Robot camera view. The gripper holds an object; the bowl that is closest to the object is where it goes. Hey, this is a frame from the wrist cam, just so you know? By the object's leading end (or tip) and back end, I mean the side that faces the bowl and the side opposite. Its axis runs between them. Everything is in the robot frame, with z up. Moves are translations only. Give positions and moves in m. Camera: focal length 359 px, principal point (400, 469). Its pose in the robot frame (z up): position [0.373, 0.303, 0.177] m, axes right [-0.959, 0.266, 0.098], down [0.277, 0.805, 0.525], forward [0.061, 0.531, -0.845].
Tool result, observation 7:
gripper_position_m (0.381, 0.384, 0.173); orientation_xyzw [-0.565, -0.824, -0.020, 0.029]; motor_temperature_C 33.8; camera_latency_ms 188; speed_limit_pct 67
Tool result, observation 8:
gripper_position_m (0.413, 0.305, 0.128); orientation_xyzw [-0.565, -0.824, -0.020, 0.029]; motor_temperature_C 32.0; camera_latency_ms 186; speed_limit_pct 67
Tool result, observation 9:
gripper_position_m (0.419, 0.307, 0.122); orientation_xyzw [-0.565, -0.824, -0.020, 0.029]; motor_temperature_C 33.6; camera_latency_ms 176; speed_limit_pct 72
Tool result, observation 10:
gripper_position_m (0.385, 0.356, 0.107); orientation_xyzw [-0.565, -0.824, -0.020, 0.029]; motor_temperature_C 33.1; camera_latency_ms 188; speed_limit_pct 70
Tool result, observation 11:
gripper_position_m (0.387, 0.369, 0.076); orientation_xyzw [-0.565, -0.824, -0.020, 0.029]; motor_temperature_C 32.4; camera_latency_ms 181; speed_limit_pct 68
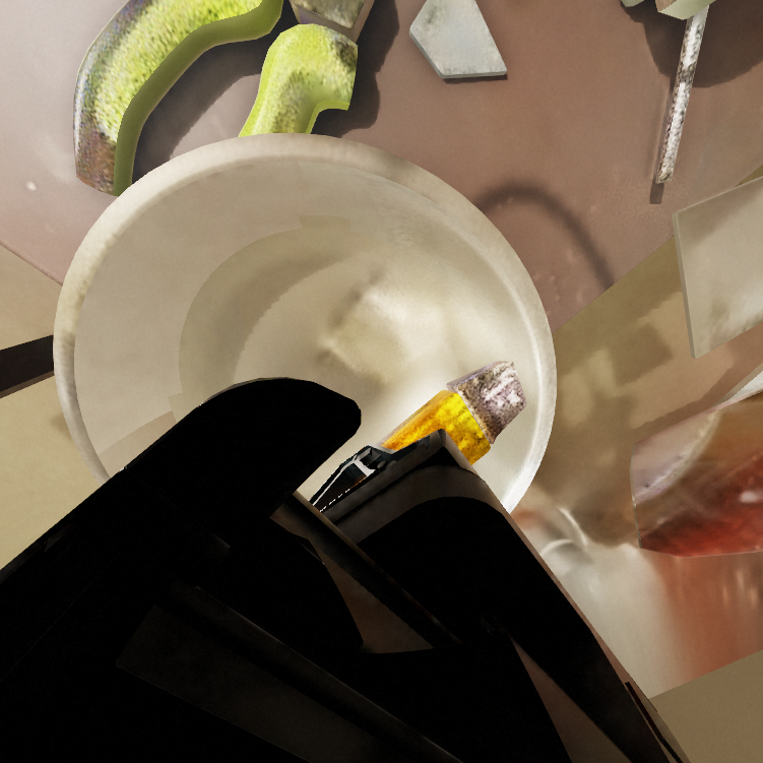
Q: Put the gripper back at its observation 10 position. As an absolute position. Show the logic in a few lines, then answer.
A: Now at (0.387, 0.369, 0.076)
Move by (-0.002, -0.013, 0.031)
x: 0.387 - 0.002 = 0.385
y: 0.369 - 0.013 = 0.356
z: 0.076 + 0.031 = 0.107
Final answer: (0.385, 0.356, 0.107)

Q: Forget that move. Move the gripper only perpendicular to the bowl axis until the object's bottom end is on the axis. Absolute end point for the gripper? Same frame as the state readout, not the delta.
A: (0.416, 0.362, 0.076)

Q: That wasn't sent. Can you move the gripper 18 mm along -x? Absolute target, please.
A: (0.369, 0.369, 0.076)
